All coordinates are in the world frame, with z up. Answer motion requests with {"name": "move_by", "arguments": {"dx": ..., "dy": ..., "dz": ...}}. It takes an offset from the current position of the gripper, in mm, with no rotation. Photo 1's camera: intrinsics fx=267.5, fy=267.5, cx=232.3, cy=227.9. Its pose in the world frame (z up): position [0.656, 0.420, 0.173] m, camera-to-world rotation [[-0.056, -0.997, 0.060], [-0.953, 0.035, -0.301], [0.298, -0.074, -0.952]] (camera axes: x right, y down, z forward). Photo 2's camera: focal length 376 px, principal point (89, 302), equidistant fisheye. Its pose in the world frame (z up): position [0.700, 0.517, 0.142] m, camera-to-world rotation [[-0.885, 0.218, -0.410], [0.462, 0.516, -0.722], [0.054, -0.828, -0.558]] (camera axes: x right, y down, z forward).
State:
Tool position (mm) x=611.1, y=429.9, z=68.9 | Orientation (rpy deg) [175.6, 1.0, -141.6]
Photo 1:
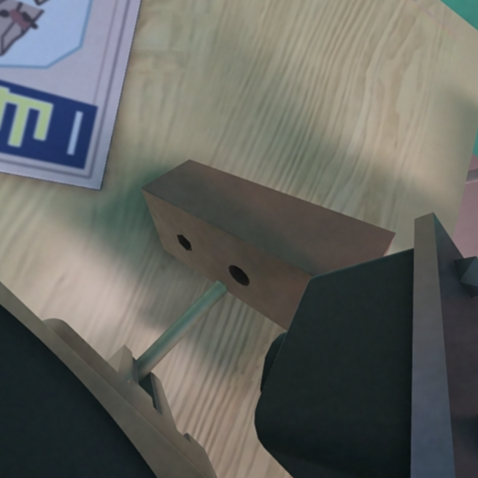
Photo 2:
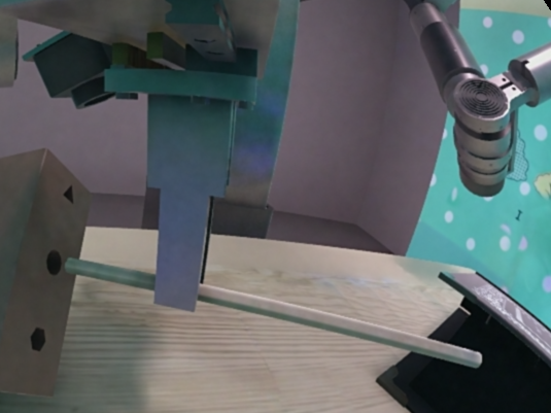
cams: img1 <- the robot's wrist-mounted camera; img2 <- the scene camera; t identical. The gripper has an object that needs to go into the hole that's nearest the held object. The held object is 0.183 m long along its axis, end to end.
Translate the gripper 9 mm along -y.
{"name": "move_by", "arguments": {"dx": 0.0, "dy": -9.0, "dz": 0.0}}
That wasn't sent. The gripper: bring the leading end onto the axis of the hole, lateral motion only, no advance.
{"name": "move_by", "arguments": {"dx": -1.6, "dy": -1.2, "dz": 0.2}}
